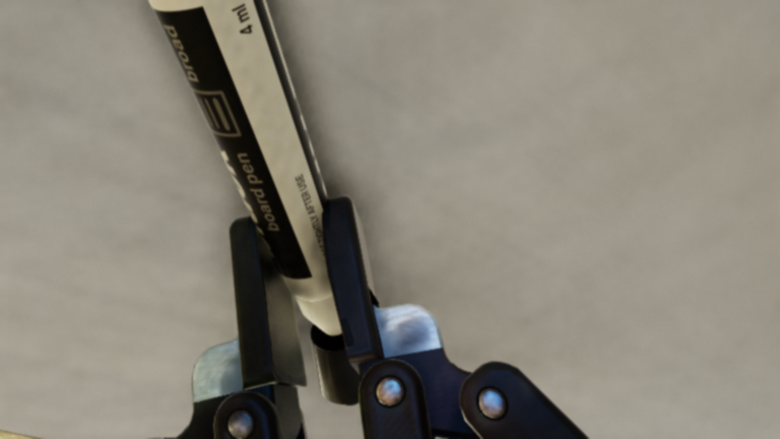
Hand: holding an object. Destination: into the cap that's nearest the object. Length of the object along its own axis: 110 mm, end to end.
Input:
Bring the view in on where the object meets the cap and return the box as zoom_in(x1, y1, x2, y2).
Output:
zoom_in(230, 199, 470, 439)
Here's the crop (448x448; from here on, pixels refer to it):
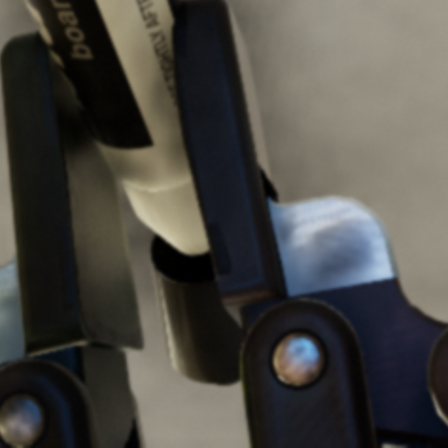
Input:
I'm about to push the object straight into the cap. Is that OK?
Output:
Not yet. Tilt the object's tail end 5° right, pivoting on its leading end. Then guide it straight in.
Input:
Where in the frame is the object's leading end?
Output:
(198, 232)
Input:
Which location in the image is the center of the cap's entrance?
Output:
(198, 246)
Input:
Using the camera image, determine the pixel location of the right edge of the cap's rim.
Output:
(244, 233)
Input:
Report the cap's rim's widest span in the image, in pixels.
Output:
96 px
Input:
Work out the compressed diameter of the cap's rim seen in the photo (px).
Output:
72 px
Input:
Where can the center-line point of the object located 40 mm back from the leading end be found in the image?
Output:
(121, 34)
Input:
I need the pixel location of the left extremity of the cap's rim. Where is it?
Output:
(151, 258)
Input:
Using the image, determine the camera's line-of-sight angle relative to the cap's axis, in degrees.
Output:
41°
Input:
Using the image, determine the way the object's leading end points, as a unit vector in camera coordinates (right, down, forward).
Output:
[0.17, 0.73, 0.66]
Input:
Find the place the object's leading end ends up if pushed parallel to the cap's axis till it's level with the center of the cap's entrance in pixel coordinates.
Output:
(202, 247)
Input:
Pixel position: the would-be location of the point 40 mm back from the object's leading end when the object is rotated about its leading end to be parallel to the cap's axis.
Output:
(148, 21)
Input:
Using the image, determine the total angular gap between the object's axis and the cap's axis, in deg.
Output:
5°
